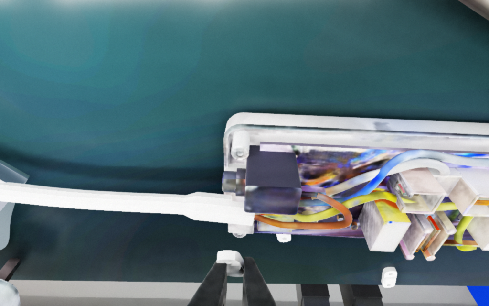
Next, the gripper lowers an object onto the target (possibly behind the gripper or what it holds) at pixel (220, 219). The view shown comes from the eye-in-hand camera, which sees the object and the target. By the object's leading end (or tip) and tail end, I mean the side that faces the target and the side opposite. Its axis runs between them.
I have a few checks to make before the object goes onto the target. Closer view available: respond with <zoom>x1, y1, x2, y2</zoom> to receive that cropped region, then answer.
<zoom>140, 136, 310, 306</zoom>
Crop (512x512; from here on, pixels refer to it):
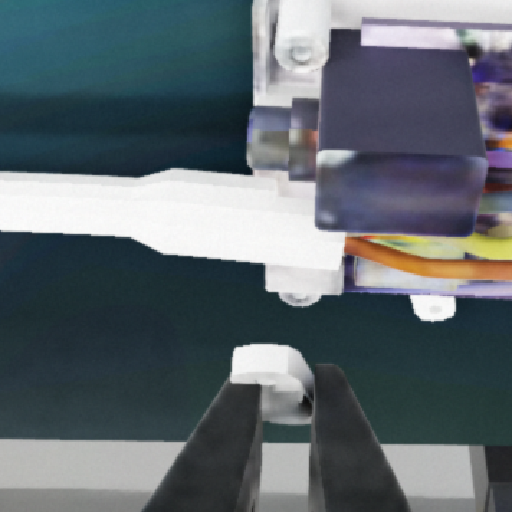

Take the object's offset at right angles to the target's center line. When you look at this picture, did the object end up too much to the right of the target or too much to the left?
right

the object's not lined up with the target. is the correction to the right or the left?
to the left

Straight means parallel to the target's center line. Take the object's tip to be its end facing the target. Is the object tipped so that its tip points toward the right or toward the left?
Its tip points toward the left.

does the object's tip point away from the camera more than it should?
no

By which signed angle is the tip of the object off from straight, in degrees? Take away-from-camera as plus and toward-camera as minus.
-14°

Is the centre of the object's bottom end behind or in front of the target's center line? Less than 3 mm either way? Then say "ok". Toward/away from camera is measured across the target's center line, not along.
ok
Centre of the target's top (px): (242, 250)
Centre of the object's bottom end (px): (280, 374)
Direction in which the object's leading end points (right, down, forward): [0.03, -0.78, 0.62]
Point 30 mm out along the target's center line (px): (212, 472)
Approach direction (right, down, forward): [0.04, -0.60, 0.80]

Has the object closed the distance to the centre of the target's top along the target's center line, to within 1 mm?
No
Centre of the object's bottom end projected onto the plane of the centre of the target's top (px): (289, 257)
